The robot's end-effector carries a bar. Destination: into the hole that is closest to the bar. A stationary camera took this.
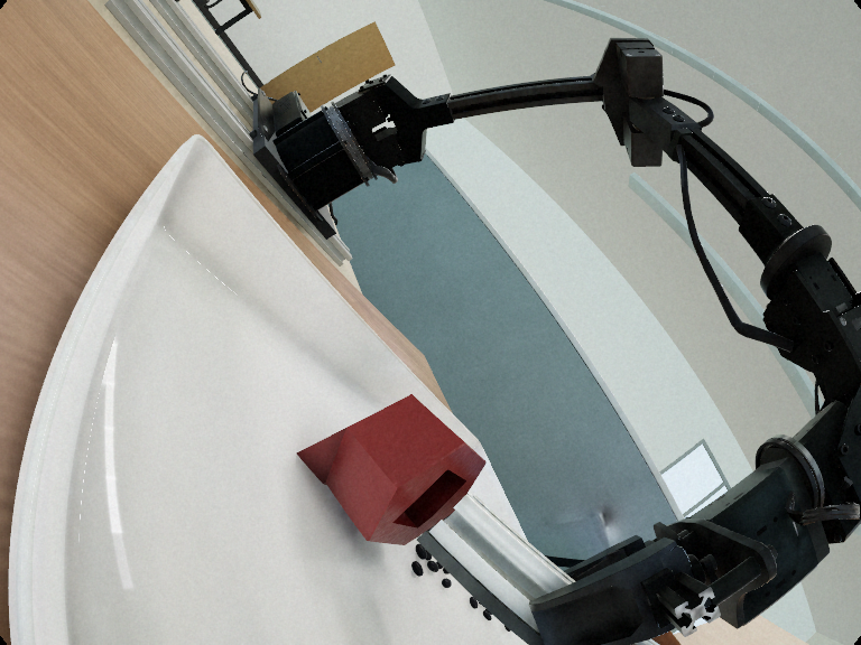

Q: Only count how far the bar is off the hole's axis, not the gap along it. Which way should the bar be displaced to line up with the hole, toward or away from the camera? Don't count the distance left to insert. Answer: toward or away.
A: toward
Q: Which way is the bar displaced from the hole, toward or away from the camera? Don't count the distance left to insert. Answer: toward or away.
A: away
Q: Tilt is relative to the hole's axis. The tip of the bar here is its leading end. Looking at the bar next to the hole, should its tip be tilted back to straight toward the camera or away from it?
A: Its tip should be tilted back away from the camera.
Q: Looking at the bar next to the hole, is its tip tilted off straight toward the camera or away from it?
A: Its tip is tilted off toward the camera.
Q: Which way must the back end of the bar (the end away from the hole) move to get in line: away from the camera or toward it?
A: Toward it
